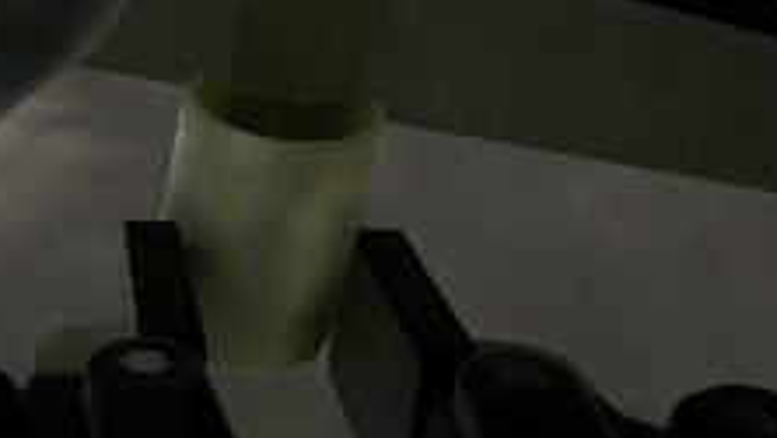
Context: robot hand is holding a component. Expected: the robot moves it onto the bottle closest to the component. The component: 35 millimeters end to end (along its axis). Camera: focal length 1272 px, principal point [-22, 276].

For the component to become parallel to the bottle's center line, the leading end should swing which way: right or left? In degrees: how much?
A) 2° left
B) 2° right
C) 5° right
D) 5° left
A
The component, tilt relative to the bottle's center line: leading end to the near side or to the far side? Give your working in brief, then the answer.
Leading end at [285, 99]
30 mm back along its center line: [247, 297]
If it were straight, that would be at [251, 315]
The difference has a component of 14.8 px to the far side
At about 3.2 px/mm, that's 14.8 / 3.2 = 4.6 mm
Its rear end leans asin(4.6 / 30) = 9° that way, so its leading end points to the near side
Answer: near side
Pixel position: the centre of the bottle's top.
[288, 78]
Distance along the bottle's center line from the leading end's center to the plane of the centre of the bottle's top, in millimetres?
2.7 mm
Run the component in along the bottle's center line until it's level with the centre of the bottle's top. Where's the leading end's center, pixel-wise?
[289, 78]
